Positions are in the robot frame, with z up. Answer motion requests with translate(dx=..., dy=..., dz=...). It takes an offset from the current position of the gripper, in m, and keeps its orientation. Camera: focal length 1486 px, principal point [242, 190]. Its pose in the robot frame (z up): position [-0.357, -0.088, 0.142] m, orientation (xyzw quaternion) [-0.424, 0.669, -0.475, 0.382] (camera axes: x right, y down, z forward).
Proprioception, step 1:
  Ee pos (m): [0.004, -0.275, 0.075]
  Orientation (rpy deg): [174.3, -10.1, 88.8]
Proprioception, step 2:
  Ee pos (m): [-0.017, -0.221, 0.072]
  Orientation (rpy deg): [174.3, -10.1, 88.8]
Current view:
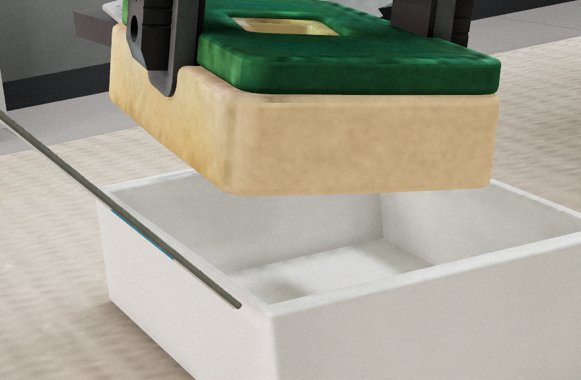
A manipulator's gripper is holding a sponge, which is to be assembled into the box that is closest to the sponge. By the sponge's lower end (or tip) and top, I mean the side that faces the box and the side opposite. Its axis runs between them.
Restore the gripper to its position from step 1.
translate(dx=0.021, dy=-0.054, dz=0.003)

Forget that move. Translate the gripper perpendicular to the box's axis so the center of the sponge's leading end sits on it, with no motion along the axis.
translate(dx=0.001, dy=-0.011, dz=0.000)
